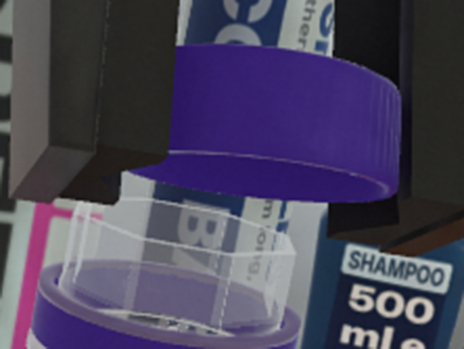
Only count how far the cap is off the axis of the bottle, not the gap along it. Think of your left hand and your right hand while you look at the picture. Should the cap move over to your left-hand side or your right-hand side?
It should move over to the left-hand side.
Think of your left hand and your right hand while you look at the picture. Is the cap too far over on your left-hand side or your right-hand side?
It's too far over on the right-hand side.
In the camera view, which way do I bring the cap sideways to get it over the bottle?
To the left
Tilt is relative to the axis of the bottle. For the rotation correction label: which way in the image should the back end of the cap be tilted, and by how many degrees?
Right, 5°
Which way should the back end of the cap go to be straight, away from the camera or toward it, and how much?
Toward the camera, 17 degrees.
